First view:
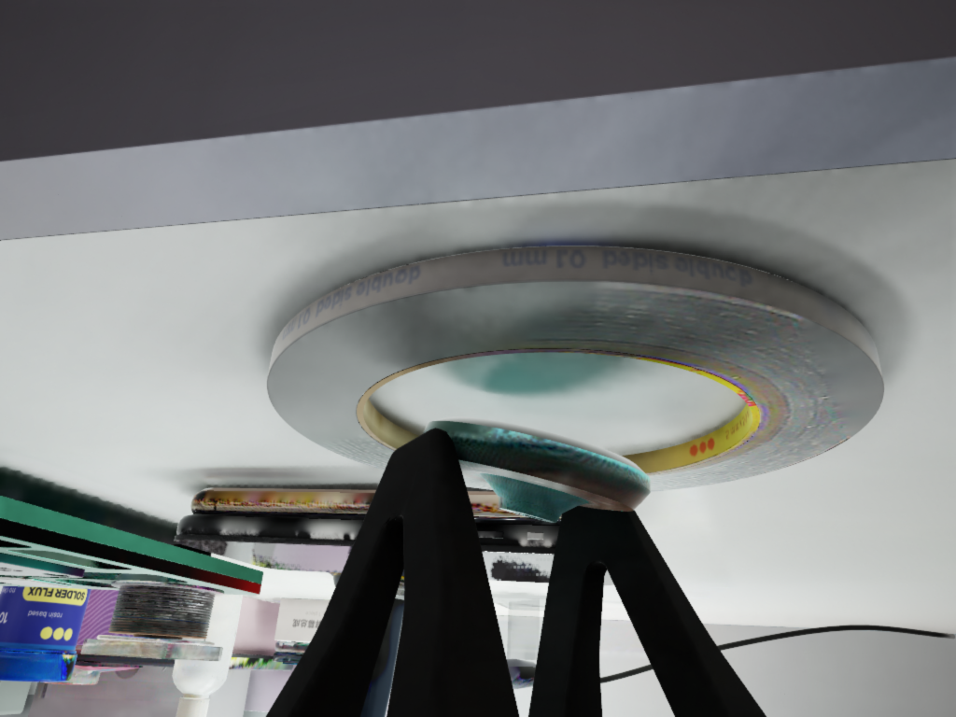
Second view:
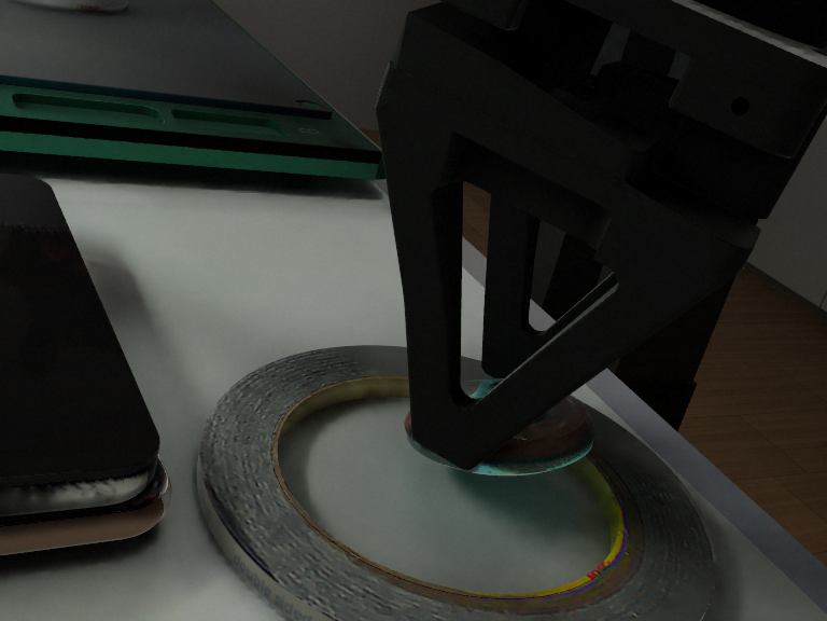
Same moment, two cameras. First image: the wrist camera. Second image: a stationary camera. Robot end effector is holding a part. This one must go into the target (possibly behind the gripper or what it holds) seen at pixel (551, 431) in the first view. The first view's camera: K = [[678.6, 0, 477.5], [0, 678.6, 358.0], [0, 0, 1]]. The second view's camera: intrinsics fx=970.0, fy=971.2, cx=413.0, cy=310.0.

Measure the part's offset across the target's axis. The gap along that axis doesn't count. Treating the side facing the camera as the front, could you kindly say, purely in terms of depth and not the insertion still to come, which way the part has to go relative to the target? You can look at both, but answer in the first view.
Toward the back
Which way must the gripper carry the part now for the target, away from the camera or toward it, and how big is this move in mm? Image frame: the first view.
Away from the camera, 11.8 mm.
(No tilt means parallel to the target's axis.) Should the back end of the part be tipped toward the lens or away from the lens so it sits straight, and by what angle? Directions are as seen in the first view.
Toward the lens, 9°
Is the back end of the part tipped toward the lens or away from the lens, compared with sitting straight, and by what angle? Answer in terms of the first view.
Away from the lens, 9°
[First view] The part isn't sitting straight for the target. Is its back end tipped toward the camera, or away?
Away
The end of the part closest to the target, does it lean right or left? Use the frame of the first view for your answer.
It leans right.
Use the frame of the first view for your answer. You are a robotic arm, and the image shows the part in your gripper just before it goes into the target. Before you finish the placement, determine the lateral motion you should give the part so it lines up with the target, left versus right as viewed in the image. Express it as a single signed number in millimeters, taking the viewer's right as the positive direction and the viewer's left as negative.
+2.6 mm
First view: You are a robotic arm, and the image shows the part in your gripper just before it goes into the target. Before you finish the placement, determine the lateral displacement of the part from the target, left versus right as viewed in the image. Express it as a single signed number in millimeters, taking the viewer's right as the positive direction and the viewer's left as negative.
-2.6 mm
